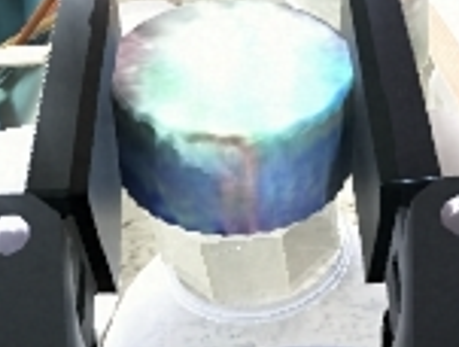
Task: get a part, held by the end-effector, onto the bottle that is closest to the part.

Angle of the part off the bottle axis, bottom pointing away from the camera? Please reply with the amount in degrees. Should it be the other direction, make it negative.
-0.1
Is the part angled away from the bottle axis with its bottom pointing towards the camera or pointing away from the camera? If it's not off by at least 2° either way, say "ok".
ok
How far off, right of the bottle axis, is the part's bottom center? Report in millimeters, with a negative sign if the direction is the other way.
0
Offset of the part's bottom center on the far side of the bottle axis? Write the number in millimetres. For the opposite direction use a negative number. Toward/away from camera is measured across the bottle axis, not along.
0
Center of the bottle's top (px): (240, 173)
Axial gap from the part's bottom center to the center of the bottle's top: 5 mm
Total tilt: 6.8°
